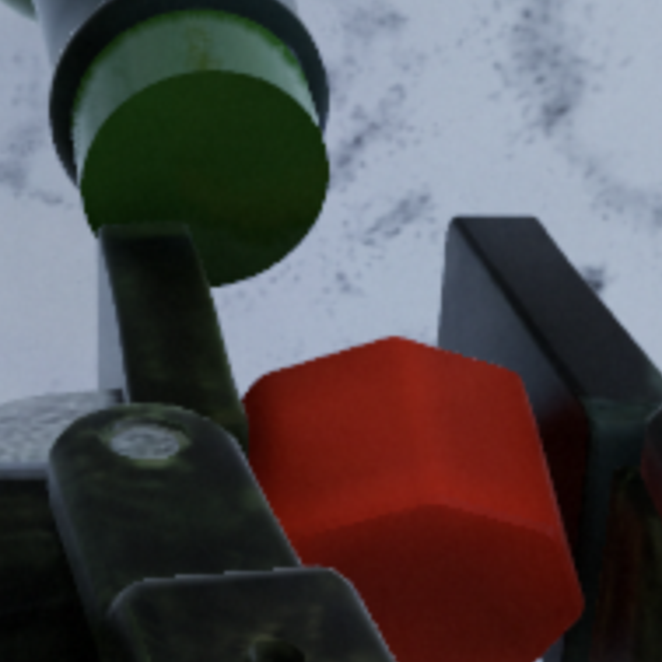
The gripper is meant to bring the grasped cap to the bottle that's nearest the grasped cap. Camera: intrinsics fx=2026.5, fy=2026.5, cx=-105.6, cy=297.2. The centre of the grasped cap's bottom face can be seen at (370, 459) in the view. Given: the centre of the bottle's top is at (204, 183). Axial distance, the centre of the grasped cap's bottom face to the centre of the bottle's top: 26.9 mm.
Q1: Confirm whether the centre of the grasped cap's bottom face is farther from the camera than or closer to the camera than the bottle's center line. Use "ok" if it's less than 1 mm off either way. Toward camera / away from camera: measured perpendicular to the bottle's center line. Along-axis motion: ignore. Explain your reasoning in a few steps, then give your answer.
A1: Leading end at (370, 459), bottle at (204, 183)
Gap along the axis ≈ 26.9 mm
Pushed straight on, it lands at (310, 266)
Its miss has a component of 108.0 px farther from the camera
Scale that way ≈ 10.5 px/mm
Offset = 108.0 / 10.5 = 10.3 mm
Answer: Farther

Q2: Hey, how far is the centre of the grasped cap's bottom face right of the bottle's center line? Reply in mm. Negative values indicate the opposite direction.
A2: 6.5

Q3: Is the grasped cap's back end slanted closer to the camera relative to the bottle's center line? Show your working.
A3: Leading end at (370, 459)
10 mm back along its center line: (395, 568)
If it were straight, that would be at (397, 548)
The difference has a component of 20.5 px farther from the camera
At about 11.43 px/mm, that's 20.5 / 11.43 = 1.8 mm
Its back end leans asin(1.8 / 10) = 10° that way, so its leading end points closer to the camera
Answer: No
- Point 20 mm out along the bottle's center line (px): (236, 315)
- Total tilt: 11°
